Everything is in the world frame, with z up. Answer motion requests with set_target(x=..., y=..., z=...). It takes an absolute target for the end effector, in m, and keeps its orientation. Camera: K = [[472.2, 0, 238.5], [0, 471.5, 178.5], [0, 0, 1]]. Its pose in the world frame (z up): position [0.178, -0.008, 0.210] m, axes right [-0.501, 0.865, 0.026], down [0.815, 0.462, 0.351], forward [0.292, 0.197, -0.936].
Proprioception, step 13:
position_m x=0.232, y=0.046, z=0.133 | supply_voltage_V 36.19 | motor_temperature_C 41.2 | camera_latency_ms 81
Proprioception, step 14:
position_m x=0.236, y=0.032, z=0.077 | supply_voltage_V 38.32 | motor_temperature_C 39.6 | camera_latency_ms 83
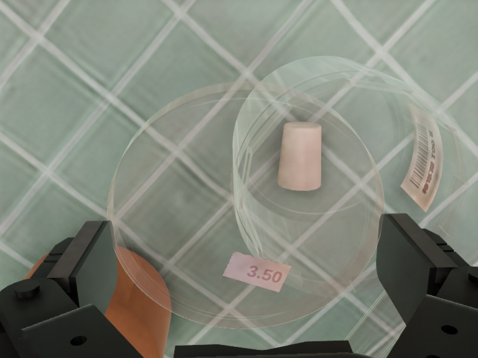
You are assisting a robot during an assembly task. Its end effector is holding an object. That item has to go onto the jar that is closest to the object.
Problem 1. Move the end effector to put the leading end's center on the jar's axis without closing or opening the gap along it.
set_target(x=0.217, y=0.062, z=0.077)
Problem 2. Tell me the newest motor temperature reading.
39.6 C
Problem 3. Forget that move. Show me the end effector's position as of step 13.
x=0.232, y=0.046, z=0.133
